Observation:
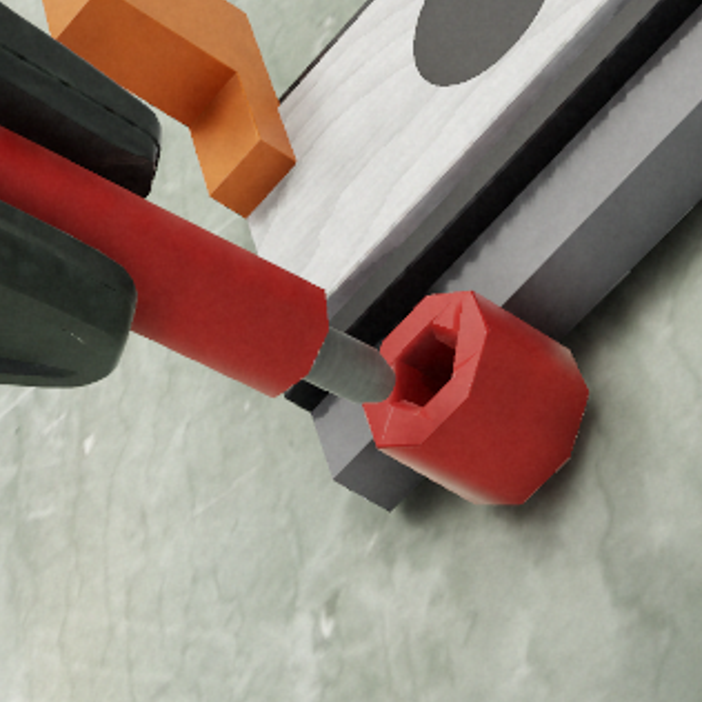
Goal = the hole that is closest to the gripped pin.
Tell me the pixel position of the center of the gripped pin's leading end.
[385, 386]

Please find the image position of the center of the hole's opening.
[422, 368]

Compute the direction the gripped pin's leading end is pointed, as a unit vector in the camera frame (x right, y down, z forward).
[0.79, 0.41, 0.45]

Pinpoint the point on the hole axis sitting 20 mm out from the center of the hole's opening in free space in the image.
[280, 283]

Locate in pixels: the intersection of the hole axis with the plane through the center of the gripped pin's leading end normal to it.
[385, 346]

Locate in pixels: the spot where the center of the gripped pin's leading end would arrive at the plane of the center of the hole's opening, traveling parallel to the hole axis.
[422, 408]

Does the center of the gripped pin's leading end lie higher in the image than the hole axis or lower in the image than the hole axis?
lower

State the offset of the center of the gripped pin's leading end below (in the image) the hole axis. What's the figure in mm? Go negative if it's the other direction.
3.6

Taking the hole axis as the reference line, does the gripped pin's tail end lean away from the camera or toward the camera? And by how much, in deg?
2.7 degrees toward

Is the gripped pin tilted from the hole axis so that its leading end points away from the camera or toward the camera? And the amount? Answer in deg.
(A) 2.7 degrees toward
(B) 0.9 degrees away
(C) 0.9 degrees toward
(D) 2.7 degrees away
D

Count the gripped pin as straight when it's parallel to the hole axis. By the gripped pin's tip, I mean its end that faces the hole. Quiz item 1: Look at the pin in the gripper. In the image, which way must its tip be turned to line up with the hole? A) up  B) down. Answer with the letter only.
B

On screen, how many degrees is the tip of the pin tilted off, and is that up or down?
3.5°, up

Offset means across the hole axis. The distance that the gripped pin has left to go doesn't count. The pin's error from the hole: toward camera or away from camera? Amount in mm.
Toward camera, 3.7 mm.

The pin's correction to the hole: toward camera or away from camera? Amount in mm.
Away from camera, 3.7 mm.
